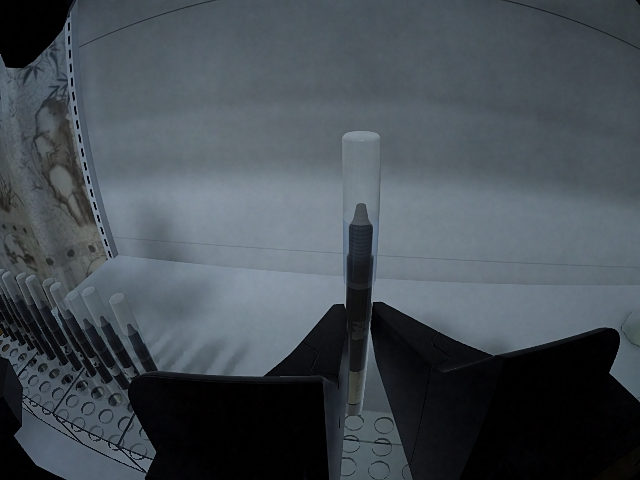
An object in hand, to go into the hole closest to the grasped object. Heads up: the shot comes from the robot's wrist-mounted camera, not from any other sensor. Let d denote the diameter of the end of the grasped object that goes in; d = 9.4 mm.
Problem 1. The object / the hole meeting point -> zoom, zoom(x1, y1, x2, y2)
zoom(290, 360, 410, 480)
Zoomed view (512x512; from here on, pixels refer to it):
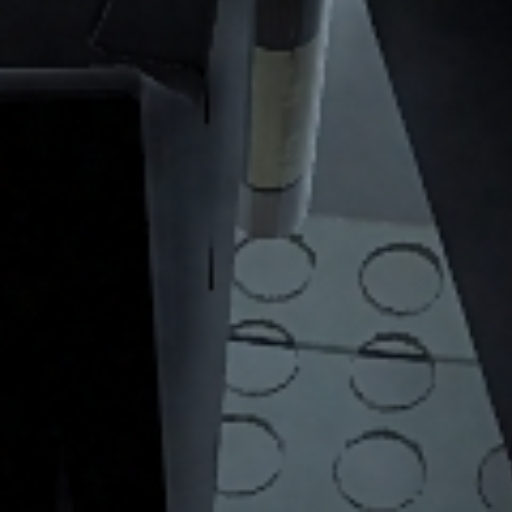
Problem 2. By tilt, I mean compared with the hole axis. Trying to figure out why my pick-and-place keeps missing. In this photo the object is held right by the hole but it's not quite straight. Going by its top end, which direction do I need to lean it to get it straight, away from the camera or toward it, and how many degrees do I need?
Away from the camera, 3.8°
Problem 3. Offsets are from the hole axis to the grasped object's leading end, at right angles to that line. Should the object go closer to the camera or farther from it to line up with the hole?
Closer
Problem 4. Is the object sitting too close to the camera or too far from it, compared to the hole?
Too far
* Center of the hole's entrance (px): [255, 355]
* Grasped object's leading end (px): [267, 209]
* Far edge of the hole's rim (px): [259, 319]
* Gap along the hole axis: 34.2 mm
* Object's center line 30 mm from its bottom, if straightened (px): [278, 62]
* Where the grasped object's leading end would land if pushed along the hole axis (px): [256, 330]
